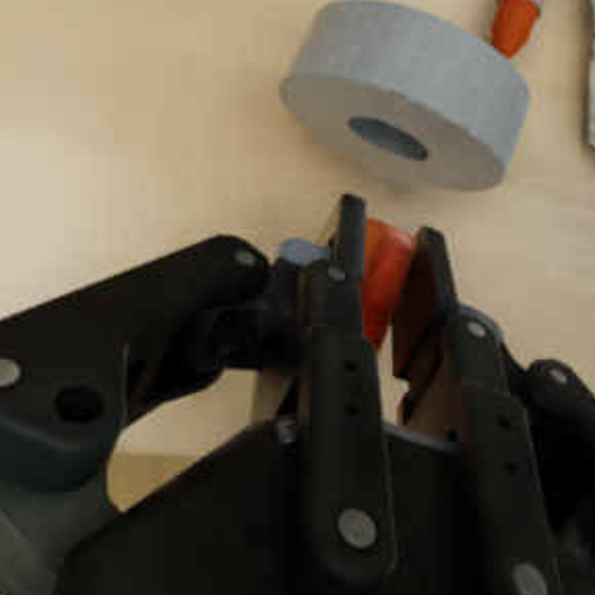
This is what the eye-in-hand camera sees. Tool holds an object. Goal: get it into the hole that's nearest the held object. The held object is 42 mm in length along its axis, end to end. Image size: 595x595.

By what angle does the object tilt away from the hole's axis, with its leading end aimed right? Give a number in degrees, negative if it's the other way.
-1.2
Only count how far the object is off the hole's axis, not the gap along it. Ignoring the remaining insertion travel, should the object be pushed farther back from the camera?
No.
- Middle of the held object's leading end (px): (386,231)
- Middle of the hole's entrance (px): (389,139)
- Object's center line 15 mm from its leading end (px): (366,285)
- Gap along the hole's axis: 2.08 cm
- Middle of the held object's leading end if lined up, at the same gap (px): (359,211)
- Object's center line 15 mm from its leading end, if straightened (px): (365,284)
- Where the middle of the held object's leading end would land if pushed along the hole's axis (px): (414,162)
